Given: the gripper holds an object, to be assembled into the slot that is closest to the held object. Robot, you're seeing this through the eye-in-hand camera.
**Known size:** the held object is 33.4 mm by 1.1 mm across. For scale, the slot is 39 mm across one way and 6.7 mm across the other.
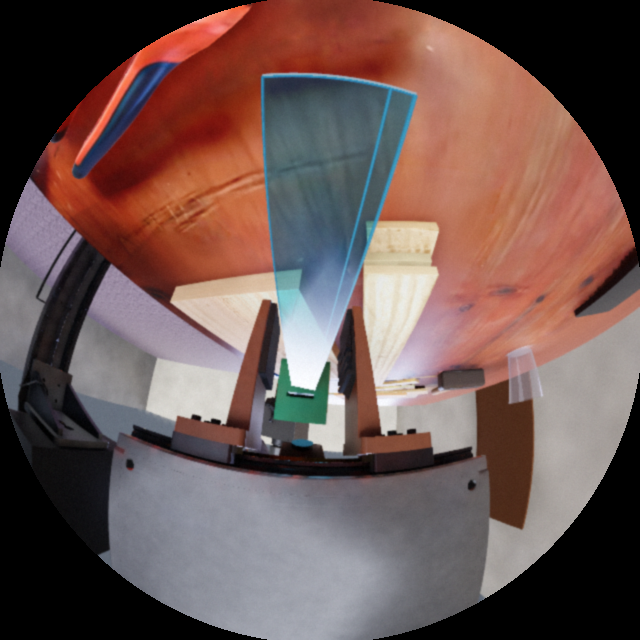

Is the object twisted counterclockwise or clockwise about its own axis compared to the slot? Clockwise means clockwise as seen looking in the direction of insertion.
Clockwise
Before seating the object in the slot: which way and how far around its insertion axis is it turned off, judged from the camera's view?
clockwise 6°
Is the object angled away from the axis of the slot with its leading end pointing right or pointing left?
Left
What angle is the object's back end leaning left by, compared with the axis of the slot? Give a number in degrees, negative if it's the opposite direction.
-8
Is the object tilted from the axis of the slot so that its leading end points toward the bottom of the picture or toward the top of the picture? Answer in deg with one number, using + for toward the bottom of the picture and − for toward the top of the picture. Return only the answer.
+1
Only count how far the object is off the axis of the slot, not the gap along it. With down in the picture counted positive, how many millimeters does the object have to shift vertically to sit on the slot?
10.6 mm
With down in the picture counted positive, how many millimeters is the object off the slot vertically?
-10.6 mm
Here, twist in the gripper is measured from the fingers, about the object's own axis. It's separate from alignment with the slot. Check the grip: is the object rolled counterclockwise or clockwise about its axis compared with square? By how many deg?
8° clockwise
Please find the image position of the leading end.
(303, 387)
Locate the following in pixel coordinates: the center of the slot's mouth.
(300, 395)
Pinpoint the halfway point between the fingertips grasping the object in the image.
(310, 320)
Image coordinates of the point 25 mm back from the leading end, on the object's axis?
(303, 384)
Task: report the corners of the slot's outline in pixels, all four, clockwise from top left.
(286, 391), (314, 394), (313, 398), (286, 396)
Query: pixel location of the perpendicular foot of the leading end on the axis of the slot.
(299, 394)
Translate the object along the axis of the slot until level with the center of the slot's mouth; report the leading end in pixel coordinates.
(303, 387)
